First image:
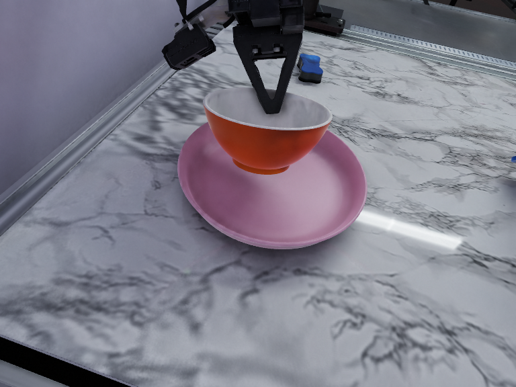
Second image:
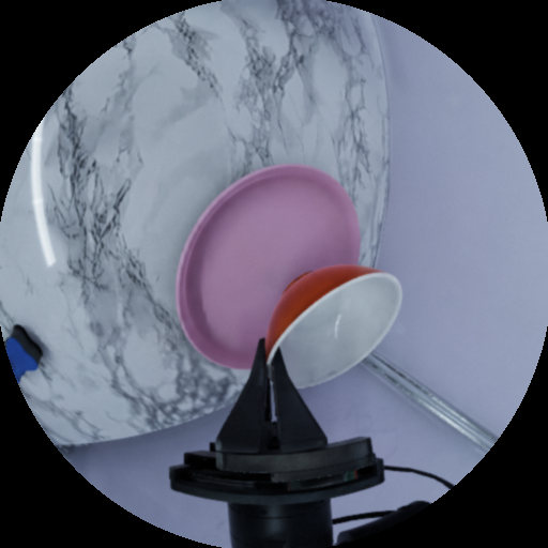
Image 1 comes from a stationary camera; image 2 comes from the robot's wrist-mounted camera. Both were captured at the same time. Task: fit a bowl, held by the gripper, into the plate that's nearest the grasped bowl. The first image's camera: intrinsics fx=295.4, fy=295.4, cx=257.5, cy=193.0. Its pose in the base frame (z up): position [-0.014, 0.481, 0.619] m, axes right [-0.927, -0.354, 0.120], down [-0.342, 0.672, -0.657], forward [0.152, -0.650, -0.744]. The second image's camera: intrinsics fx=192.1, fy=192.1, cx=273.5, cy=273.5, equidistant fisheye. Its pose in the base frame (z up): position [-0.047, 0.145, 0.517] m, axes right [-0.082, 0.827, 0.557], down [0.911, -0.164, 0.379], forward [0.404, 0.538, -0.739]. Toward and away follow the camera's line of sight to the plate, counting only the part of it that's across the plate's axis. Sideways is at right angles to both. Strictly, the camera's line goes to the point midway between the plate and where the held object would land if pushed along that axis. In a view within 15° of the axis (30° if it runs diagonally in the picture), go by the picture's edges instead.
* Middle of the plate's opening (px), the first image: [274, 163]
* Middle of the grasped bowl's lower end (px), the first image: [261, 160]
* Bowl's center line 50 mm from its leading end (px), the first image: [267, 112]
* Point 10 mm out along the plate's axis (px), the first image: [276, 156]
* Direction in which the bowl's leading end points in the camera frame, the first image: [-0.11, 0.83, 0.54]
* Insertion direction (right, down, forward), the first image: [-0.12, 0.66, 0.74]
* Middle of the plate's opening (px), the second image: [296, 285]
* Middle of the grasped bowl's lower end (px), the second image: [309, 298]
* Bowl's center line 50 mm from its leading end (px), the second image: [339, 337]
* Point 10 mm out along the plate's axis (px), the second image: [303, 290]
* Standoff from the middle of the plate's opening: 8.7 mm
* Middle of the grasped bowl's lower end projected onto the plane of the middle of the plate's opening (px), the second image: [303, 294]
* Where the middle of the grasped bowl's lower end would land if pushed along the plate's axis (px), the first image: [260, 166]
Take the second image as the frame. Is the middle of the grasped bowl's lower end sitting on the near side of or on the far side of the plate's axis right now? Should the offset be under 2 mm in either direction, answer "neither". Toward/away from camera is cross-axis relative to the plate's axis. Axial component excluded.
Far side
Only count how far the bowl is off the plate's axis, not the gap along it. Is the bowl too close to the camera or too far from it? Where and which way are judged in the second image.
Too far
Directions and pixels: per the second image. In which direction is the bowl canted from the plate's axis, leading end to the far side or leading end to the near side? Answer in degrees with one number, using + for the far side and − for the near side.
8.1
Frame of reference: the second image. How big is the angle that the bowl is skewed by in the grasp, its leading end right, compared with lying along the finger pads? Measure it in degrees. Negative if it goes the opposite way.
-16.8
